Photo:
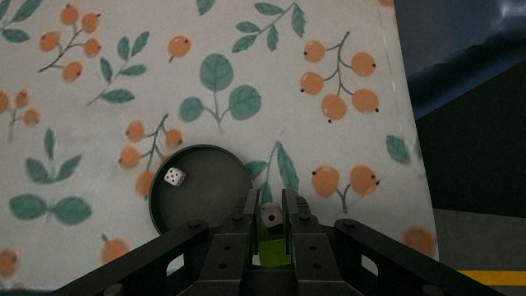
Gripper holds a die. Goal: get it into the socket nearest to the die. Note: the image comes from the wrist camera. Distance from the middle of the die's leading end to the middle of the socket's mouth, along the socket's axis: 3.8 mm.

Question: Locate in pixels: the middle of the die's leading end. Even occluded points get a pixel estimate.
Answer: (275, 222)
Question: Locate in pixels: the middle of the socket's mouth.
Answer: (278, 228)
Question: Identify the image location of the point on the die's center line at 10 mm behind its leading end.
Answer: (269, 208)
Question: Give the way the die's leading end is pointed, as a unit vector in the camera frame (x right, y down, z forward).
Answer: [0.41, 0.90, 0.13]
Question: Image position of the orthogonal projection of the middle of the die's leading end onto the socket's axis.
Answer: (277, 223)
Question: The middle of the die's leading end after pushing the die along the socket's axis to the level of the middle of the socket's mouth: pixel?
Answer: (276, 227)
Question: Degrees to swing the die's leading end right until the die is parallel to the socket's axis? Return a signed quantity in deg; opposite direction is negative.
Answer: -15
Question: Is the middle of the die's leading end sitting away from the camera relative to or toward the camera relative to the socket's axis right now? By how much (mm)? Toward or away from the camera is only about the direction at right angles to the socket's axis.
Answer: Away, 1.7 mm
